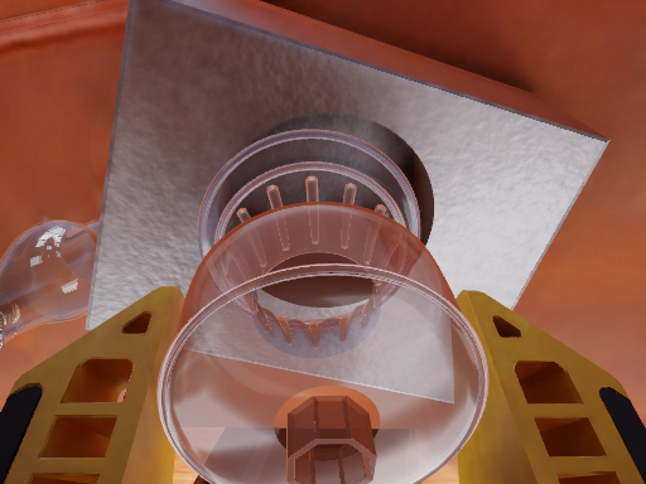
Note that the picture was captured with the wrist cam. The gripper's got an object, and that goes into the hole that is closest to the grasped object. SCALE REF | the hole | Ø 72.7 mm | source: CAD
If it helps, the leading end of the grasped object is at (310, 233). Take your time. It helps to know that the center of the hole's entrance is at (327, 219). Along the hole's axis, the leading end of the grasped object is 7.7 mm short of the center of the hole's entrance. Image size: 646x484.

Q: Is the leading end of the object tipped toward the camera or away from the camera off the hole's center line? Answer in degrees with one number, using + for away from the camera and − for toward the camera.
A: -1

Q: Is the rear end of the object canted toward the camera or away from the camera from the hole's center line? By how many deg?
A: away, 1°

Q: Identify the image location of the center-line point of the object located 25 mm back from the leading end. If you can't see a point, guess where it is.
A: (313, 274)

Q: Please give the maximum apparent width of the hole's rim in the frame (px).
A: 216 px

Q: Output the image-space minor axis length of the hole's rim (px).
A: 193 px

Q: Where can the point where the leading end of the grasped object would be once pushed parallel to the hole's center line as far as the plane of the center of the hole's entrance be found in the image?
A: (309, 222)

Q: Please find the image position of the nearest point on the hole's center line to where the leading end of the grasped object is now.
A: (328, 229)
